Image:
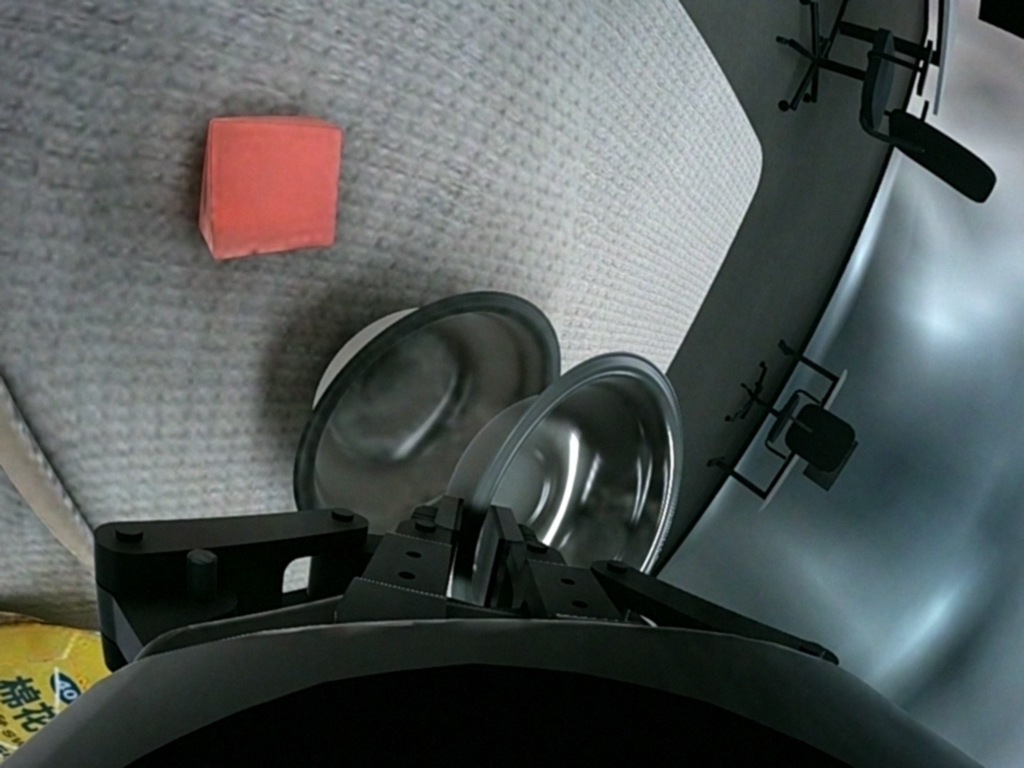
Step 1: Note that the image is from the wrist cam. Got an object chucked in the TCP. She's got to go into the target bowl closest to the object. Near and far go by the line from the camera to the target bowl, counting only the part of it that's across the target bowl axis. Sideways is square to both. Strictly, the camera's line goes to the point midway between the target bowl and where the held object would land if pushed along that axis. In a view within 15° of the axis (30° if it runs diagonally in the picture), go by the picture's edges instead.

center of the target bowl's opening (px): (445, 442)
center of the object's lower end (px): (514, 492)
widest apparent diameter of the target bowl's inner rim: 284 px
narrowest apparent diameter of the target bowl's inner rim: 174 px
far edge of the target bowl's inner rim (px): (494, 488)
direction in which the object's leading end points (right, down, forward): [-0.68, -0.18, 0.71]
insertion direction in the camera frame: [-0.65, -0.51, 0.56]
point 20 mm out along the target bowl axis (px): (474, 471)
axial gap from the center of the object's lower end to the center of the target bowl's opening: 26 mm
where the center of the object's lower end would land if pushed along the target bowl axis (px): (476, 456)
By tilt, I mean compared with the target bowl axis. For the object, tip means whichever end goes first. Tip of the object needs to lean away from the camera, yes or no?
No
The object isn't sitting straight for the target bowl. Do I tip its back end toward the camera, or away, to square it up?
Away
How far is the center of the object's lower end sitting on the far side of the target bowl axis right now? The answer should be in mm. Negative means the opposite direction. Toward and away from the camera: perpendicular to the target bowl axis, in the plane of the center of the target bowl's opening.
25
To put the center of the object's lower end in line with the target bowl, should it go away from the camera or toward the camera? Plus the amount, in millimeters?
toward, 25 mm
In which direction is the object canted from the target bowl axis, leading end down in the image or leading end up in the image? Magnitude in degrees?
down, 13.2°
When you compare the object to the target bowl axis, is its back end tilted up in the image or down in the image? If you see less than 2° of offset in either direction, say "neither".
up
